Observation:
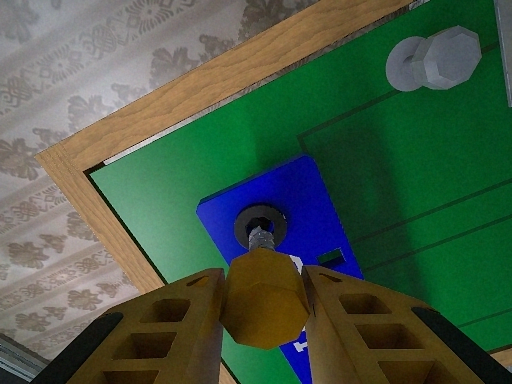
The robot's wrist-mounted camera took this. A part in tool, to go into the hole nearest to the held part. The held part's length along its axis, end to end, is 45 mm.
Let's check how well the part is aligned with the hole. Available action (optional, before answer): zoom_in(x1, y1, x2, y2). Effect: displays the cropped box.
zoom_in(200, 200, 300, 300)
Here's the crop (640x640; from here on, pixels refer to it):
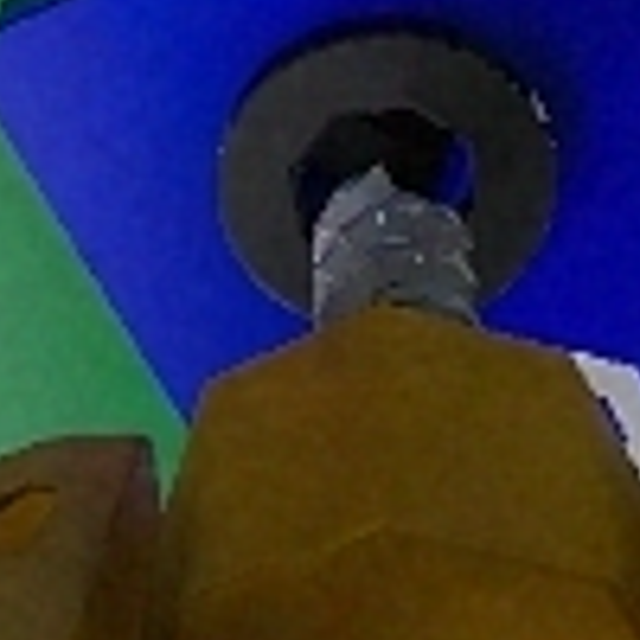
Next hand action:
It's lined up and straight, so slide it straight in.
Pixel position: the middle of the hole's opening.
(386, 190)
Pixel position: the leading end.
(391, 226)
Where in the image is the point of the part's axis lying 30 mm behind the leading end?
(403, 529)
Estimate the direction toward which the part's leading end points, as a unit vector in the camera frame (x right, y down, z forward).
[0.00, -0.37, 0.93]
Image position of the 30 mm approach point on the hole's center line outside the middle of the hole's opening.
(396, 459)
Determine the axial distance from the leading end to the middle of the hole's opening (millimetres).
6 mm
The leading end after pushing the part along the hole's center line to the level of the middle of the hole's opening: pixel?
(389, 185)
